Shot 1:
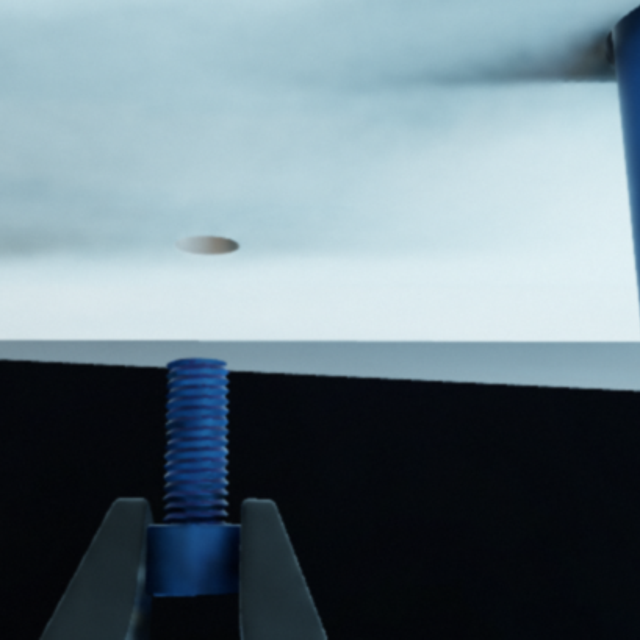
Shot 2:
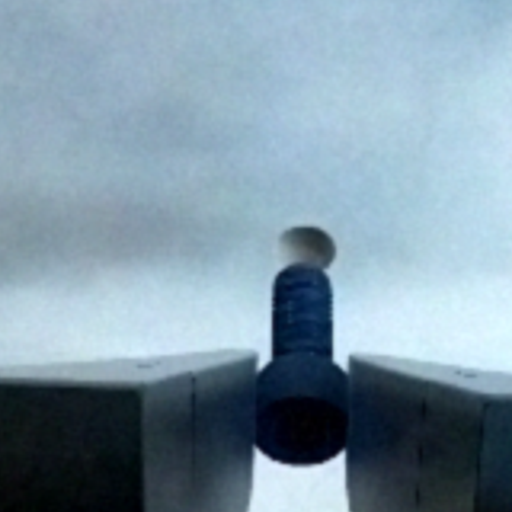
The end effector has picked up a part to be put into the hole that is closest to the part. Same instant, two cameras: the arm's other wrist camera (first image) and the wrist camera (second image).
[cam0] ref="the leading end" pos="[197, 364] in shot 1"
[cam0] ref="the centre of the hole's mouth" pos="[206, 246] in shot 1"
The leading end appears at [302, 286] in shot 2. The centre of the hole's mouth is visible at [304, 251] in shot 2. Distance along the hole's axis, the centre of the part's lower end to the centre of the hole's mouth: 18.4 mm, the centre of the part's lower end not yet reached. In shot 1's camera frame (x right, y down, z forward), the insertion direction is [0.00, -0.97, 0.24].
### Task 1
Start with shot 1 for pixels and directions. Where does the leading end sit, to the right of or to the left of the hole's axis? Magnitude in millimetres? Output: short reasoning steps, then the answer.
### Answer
Leading end at [197, 364], hole at [206, 246]
Gap along the axis ≈ 18.4 mm
Pushed straight in, it lands at [200, 226]
Its miss has a component of 6.5 px to the left
Scale that way ≈ 7.36 px/mm
Offset = 6.5 / 7.36 = 0.9 mm
=> left, 0.9 mm
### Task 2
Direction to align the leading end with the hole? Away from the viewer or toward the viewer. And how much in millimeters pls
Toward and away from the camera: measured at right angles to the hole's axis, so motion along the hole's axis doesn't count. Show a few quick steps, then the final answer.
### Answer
Shot 1: leading end at [197, 364], hole at [206, 246]
Shot 2: leading end at [302, 286], hole at [304, 251]
Let g be the gap along the axis, d the offset away from shot 1's camera, and s the offset to the right in shot 1
s ≈ -0.9 mm
In shot 1 it looks 14.9 mm out along the axis: 0.96 g + 0.3 d = 14.9
In shot 2 it looks 4.7 mm out along the axis: 0.63 g + 0.78 d + 0.06 s = 4.7
Solving: g = 18.2 mm, d = -8.6 mm
=> away, 8.6 mm
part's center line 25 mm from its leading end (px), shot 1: [194, 568]
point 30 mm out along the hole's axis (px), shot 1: [203, 461]
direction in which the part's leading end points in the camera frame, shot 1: [-0.01, -0.97, 0.25]
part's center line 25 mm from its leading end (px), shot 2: [301, 416]
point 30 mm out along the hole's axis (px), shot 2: [302, 393]
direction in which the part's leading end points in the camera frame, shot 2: [0.03, -0.61, 0.80]
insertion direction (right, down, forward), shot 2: [0.03, -0.62, 0.79]
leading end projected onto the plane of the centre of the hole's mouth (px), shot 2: [303, 203]
